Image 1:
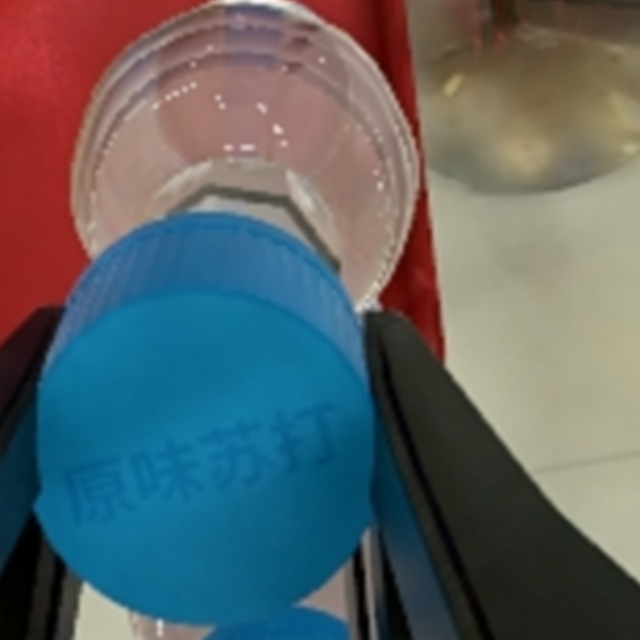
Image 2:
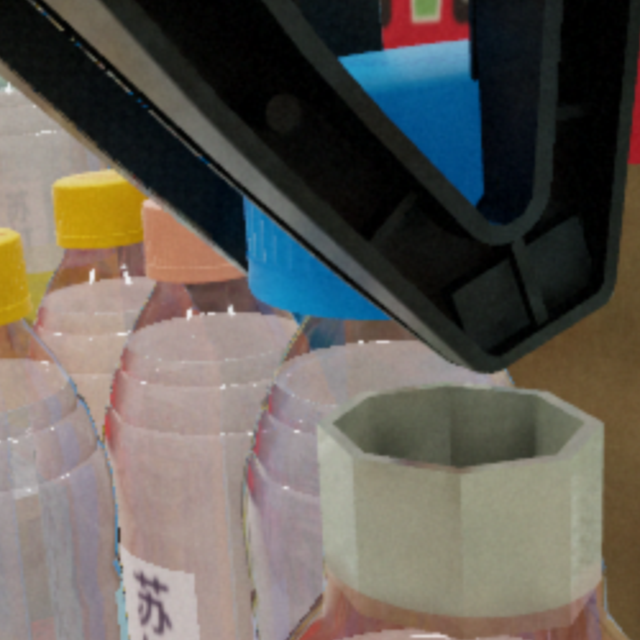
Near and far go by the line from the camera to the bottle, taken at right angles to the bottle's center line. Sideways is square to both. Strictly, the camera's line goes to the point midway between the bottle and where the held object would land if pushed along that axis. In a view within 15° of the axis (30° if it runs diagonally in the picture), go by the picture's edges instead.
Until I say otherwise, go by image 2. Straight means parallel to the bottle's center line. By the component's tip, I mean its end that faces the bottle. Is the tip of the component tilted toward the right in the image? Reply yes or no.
yes
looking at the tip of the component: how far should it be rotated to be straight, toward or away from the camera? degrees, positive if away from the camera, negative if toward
-2°
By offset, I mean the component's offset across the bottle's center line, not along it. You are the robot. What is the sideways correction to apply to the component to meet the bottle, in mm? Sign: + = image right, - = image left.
+2.9 mm
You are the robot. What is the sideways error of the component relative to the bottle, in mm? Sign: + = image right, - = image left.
-2.9 mm
